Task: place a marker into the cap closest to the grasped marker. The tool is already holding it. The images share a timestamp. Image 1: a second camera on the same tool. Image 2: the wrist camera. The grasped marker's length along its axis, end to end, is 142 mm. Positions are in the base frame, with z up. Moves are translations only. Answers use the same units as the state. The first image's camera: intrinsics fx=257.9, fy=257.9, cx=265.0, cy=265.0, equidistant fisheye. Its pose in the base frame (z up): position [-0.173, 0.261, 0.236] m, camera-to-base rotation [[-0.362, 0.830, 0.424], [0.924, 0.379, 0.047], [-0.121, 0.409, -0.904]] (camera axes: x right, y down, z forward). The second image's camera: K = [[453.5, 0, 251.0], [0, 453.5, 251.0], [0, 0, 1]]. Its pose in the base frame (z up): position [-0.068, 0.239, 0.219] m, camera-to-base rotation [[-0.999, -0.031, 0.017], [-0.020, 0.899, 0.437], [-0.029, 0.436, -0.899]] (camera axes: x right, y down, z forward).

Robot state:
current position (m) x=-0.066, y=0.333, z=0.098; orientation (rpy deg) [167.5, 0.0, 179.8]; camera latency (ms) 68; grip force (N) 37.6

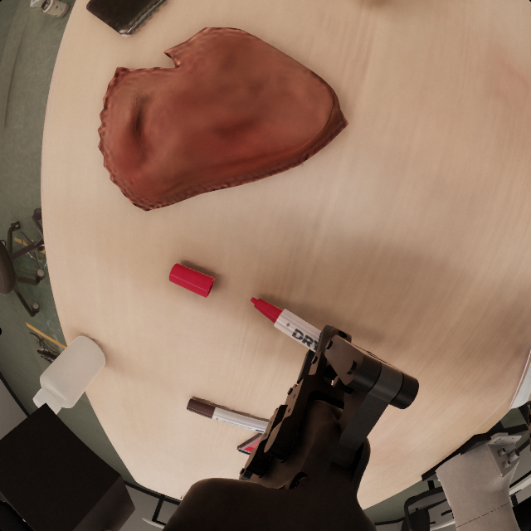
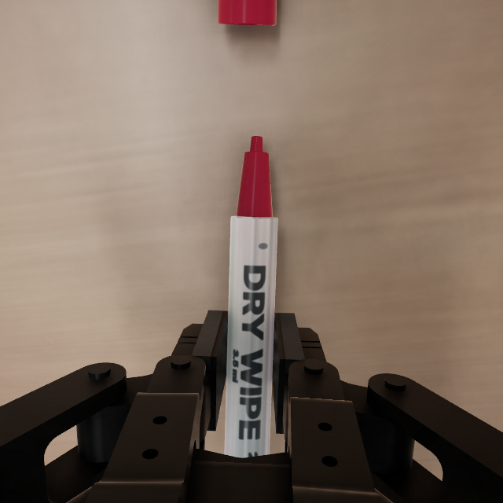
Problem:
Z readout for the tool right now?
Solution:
0.098

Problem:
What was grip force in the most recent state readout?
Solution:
37.6 N
